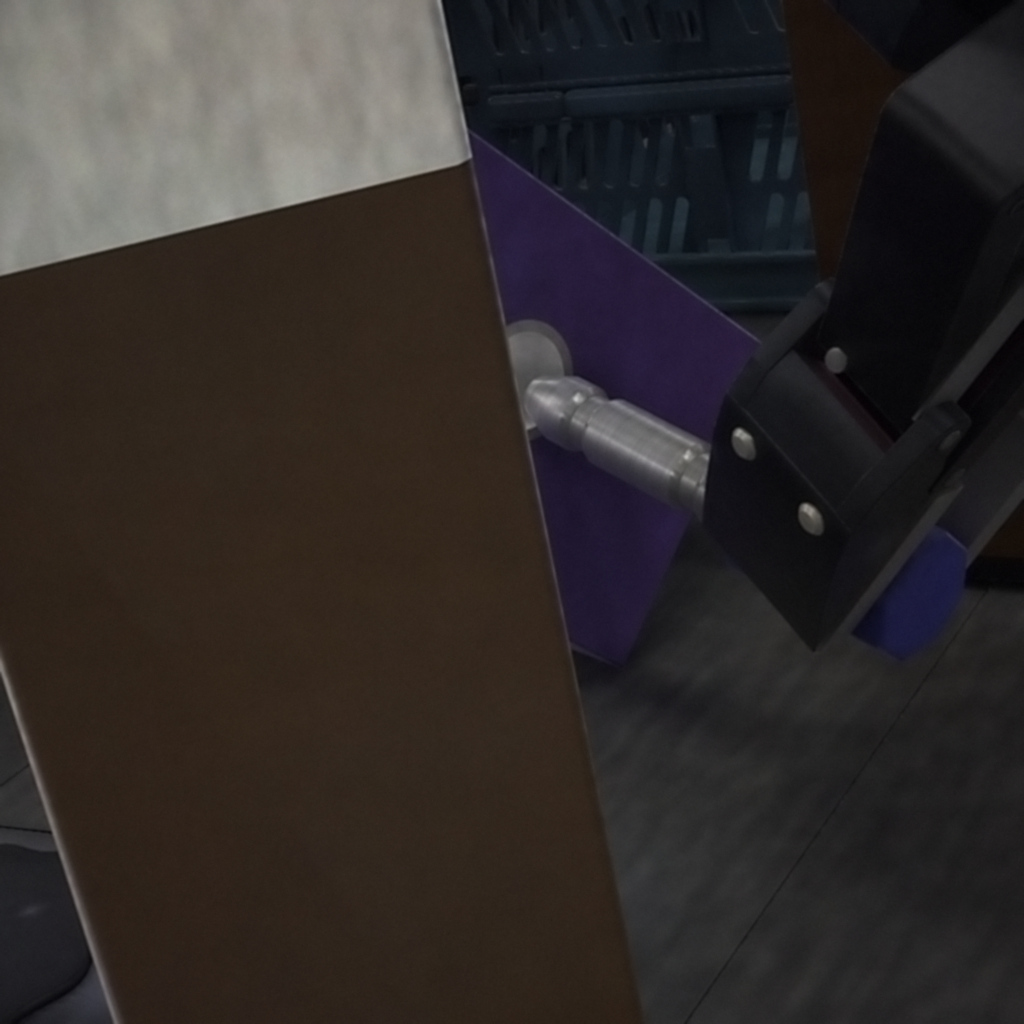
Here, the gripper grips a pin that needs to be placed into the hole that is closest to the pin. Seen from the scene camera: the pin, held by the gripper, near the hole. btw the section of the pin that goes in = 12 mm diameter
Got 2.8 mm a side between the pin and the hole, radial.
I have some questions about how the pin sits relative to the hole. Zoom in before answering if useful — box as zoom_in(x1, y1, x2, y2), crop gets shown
zoom_in(410, 170, 770, 530)
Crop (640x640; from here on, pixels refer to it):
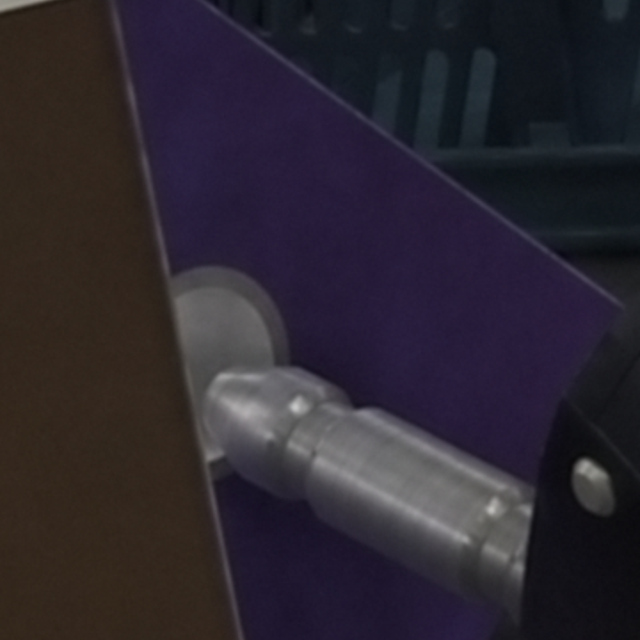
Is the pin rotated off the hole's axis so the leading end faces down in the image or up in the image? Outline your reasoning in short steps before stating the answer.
Leading end at (226,399)
30 mm back along its center line: (442,513)
If it were straight, that would be at (425,446)
The difference has a component of 61.6 px down in the image
At about 10.75 px/mm, that's 61.6 / 10.75 = 5.7 mm
Its back end leans asin(5.7 / 30) = 11° that way, so its leading end points up in the image
Answer: up
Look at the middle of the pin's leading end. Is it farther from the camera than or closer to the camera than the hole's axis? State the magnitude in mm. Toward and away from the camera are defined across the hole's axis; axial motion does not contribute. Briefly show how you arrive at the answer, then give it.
Leading end at (226,399), hole at (204,375)
Gap along the axis ≈ 3.4 mm
Pushed straight in, it lands at (205,394)
Its miss has a component of 5.6 px farther from the camera
Scale that way ≈ 7.81 px/mm
Offset = 5.6 / 7.81 = 0.7 mm
Answer: farther, 0.7 mm
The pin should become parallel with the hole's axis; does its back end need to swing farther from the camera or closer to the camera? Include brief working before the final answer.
Leading end at (226,399)
30 mm back along its center line: (442,513)
If it were straight, that would be at (425,446)
The difference has a component of 38.7 px farther from the camera
At about 7.9 px/mm, that's 38.7 / 7.9 = 4.9 mm
Its back end leans asin(4.9 / 30) = 9° that way, so its leading end points closer to the camera
Answer: closer
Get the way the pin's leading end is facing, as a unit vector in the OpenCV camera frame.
[-0.67, -0.39, 0.63]
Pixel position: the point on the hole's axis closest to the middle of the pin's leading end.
(225,380)
